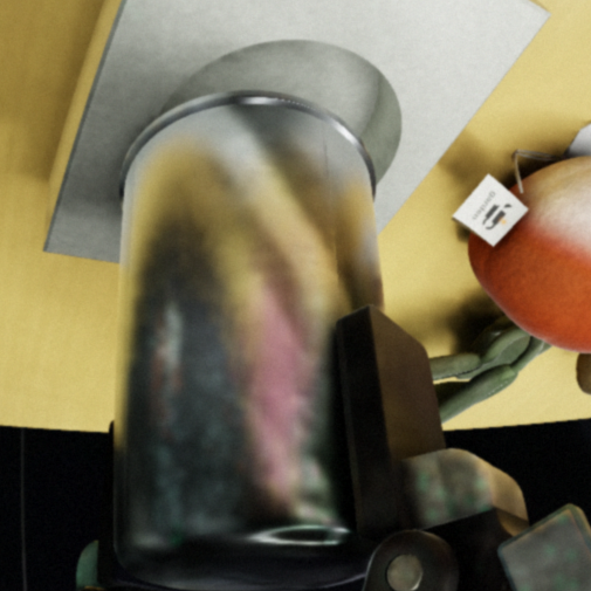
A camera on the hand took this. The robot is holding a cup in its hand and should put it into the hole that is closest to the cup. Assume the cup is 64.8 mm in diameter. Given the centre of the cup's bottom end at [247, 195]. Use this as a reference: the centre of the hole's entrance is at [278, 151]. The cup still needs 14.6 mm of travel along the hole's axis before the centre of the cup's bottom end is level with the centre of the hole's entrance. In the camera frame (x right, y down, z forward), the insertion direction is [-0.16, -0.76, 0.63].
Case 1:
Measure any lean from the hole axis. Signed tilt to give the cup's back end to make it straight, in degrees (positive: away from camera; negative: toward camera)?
+2°

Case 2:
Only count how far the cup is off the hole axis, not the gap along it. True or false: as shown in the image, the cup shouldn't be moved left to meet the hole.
True

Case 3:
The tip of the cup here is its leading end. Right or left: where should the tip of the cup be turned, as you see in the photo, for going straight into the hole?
left

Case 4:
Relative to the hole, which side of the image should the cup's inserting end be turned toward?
Left

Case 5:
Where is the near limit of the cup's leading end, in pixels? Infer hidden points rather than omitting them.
[218, 92]

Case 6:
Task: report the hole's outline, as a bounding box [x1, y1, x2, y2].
[148, 40, 400, 237]

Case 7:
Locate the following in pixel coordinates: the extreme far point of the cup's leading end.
[269, 273]

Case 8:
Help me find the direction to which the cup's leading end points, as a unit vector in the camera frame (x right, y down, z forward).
[-0.03, -0.76, 0.65]

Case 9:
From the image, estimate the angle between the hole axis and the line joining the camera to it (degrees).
43°

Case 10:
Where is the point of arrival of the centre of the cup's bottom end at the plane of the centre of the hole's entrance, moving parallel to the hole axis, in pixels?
[239, 157]

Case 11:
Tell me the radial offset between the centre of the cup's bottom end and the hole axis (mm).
10.7 mm
